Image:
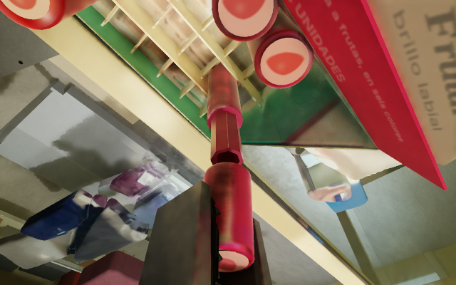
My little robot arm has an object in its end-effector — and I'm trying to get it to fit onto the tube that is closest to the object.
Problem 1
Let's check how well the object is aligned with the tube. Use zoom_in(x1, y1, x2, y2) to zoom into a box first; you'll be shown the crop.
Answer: zoom_in(110, 90, 300, 280)
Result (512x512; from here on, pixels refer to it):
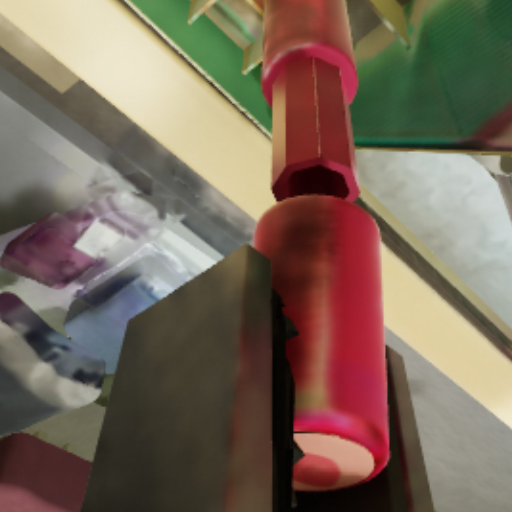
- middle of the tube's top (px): [316, 191]
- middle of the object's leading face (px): [317, 235]
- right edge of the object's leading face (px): [380, 235]
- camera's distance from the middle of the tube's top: 10.1 cm
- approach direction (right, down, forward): [-0.04, -0.63, 0.78]
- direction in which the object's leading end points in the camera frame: [0.03, -0.68, 0.73]
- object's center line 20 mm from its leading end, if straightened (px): [324, 365]
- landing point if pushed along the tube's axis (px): [314, 190]
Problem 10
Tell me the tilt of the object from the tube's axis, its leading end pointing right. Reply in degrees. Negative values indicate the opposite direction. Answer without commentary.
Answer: +5
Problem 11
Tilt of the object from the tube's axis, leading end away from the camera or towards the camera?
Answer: towards
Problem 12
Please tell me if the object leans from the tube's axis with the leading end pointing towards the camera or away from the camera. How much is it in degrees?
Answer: 4° towards
